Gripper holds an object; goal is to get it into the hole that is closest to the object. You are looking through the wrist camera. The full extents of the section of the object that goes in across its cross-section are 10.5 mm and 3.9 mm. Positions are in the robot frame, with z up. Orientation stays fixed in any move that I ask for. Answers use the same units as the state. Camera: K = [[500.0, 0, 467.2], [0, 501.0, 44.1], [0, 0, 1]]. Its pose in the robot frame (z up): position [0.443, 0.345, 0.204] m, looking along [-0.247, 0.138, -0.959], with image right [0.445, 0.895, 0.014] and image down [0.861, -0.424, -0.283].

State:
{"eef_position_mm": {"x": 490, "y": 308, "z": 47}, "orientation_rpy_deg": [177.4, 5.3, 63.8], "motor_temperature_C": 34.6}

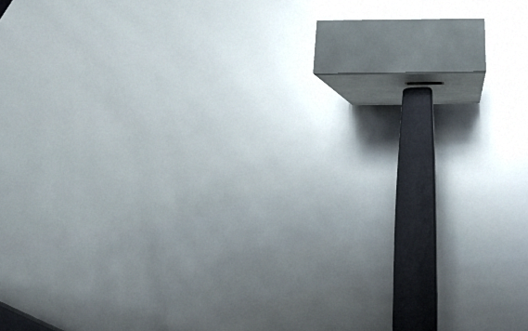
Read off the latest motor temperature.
34.6 C
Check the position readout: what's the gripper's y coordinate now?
308
